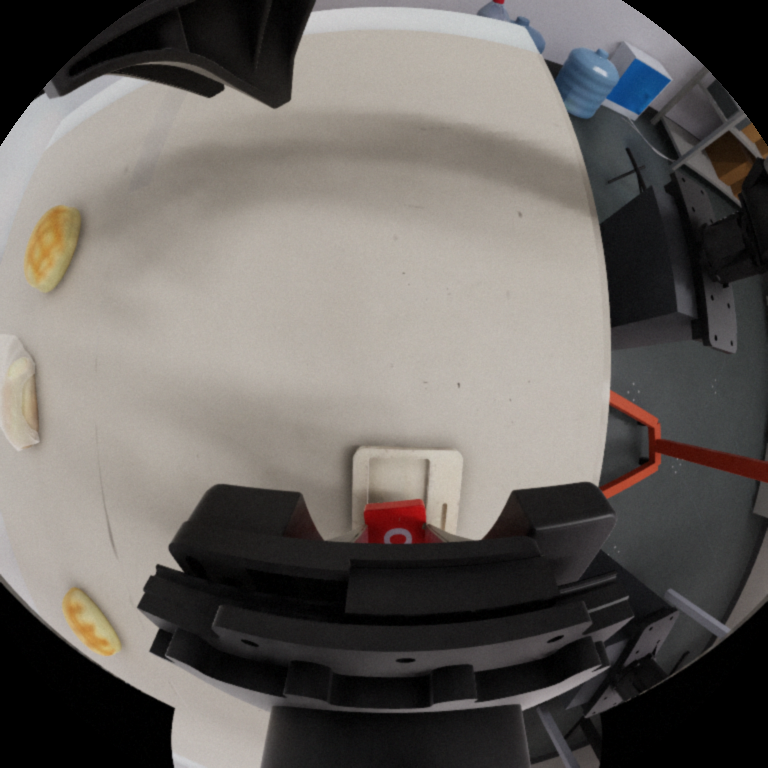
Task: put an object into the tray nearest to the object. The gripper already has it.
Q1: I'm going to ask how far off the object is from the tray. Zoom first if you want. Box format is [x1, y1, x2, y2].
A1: [270, 400, 480, 610]
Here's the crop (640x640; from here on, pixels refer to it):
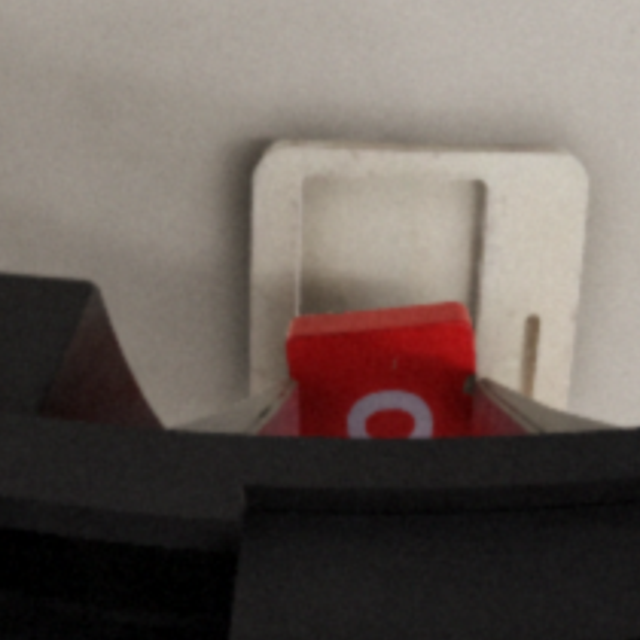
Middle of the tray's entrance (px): (386, 351)
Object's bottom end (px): (386, 387)
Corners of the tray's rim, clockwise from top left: (299, 173), (490, 178), (464, 501), (292, 497)
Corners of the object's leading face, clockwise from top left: (288, 315), (467, 298), (479, 451), (309, 467)
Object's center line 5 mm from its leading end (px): (386, 400)
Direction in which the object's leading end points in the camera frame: [0.03, -0.01, 1.00]
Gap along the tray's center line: 10.2 mm
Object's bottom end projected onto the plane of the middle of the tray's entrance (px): (385, 364)
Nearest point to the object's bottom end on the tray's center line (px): (387, 374)
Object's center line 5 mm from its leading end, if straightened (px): (386, 400)
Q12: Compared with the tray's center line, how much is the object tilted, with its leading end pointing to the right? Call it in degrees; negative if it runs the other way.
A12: 0
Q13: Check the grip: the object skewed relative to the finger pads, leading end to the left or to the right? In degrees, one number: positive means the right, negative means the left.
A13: 0
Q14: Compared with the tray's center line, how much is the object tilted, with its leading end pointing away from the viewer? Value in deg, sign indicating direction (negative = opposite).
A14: 0
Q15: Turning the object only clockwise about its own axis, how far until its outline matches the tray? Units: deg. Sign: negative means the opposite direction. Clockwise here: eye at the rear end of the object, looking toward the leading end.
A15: 8
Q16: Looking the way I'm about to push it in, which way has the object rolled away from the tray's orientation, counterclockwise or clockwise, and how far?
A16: Counterclockwise, 8°.
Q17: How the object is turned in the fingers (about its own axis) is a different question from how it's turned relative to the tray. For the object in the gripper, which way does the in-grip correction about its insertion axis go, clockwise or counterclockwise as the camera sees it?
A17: clockwise
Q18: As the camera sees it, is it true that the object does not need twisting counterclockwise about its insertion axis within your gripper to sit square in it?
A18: Yes
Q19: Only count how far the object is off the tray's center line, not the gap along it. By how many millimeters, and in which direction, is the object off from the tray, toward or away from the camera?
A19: 2.7 mm away from the camera
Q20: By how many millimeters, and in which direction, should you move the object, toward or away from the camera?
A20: 2.7 mm toward the camera
